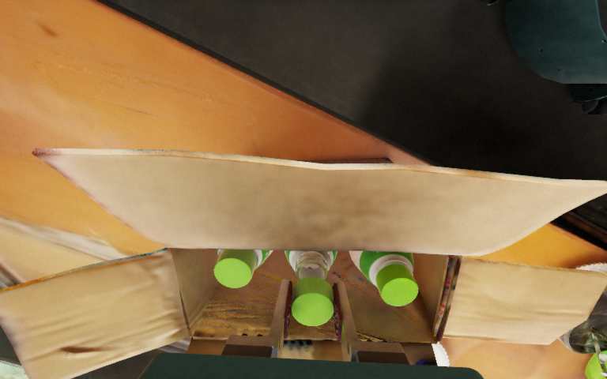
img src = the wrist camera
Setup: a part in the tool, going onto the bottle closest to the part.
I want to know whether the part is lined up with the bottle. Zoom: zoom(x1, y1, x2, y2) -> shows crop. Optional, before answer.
zoom(270, 230, 370, 330)
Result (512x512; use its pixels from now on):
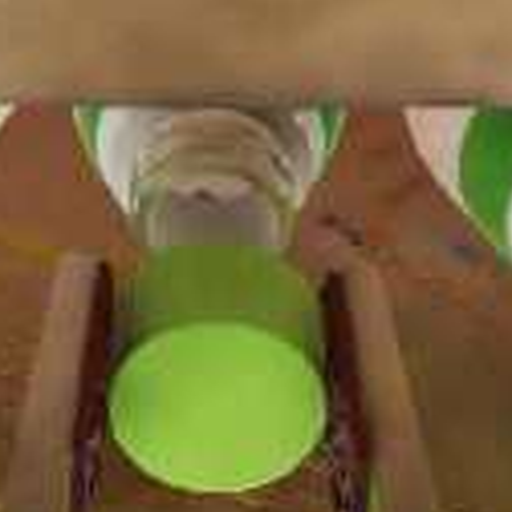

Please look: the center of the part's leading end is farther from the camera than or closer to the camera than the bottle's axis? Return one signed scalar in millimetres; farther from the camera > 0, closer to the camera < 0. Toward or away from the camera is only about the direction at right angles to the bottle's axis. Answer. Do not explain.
6

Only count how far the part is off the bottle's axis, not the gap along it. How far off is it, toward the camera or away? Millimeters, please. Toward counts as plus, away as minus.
-6 mm

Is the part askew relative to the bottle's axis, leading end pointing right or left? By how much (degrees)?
0°

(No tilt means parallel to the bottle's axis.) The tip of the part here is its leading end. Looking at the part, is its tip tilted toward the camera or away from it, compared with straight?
away

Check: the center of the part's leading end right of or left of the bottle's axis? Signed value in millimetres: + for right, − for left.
0

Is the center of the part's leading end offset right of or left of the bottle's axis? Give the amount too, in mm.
0 mm

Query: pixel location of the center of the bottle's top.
x=212, y=227

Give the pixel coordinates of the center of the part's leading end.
x=215, y=327

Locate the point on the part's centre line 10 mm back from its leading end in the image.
x=216, y=376

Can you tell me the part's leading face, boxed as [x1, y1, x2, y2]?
[108, 238, 322, 411]

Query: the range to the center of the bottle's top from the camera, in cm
22.2 cm

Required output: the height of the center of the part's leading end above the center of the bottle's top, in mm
15

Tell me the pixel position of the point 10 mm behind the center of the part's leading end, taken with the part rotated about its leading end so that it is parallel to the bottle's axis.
x=216, y=379

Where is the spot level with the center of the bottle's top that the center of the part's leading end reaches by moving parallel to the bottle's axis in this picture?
x=213, y=255
